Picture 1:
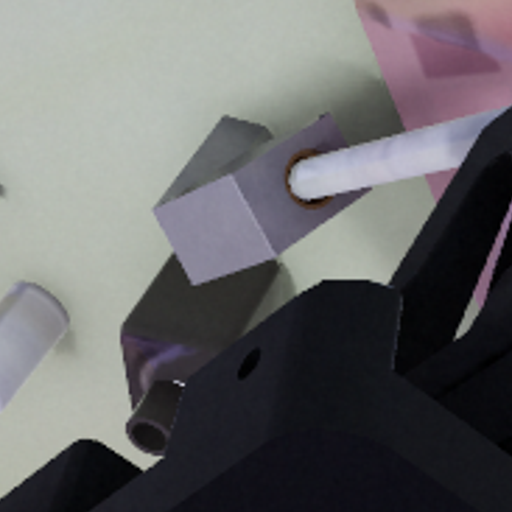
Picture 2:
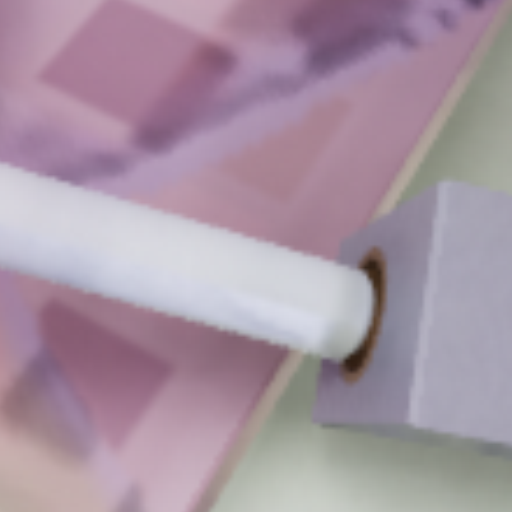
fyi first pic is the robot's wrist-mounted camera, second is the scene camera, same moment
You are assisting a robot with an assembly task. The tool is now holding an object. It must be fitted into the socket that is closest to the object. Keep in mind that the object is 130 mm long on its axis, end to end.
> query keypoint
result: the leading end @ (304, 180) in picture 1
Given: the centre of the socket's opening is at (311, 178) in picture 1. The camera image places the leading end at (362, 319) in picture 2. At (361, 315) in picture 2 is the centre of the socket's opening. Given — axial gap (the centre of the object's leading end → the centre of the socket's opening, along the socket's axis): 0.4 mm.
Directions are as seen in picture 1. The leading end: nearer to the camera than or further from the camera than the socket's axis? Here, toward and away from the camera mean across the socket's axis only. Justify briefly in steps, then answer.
Picture 1: leading end at (304, 180), socket at (311, 178)
Picture 2: leading end at (362, 319), socket at (361, 315)
Let g be the gap along the axis, d the offset away from picture 1's camera, and s the offset downward in picture 1
s ≈ -0.3 mm
In picture 1 it looks -1.3 mm out along the axis: 0.52 g + 0.85 d = -1.3
In picture 2 it looks -0.1 mm out along the axis: 0.96 g + 0.28 d = -0.1
Solving: g = 0.4 mm, d = -1.8 mm
Answer: nearer

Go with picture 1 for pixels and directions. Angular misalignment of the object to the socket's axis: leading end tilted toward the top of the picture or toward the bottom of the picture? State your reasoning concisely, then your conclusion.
Leading end at (304, 180)
50 mm back along its center line: (461, 141)
If it were straight, that would be at (458, 116)
The difference has a component of 25.0 px toward the bottom of the picture
At about 6.41 px/mm, that's 25.0 / 6.41 = 3.9 mm
Its tail end leans asin(3.9 / 50) = 4° that way, so its leading end points toward the top of the picture
Answer: up

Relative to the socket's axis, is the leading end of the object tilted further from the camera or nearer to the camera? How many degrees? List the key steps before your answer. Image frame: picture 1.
If it were straight, the object would be seen about 31° from end-on
It's seen about 30° from end-on
Its tail end leans 31 - 30 = 1° nearer to the camera, so its leading end points further from the camera
Answer: 1 degree further
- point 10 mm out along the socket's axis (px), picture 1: (338, 167)
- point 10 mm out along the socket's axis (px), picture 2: (241, 291)
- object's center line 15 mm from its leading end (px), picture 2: (180, 266)
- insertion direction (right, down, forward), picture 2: [0.96, 0.21, 0.19]
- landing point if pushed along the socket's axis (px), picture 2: (367, 320)
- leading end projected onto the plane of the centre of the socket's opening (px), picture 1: (303, 180)

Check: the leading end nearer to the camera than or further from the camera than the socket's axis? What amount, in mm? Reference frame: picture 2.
1.8 mm nearer

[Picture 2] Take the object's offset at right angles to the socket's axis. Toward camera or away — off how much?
1.8 mm toward the camera.

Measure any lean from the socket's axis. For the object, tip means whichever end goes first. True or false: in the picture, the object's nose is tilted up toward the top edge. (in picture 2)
False

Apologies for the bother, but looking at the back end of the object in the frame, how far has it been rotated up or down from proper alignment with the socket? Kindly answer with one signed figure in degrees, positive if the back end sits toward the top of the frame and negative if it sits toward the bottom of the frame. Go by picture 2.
+4°
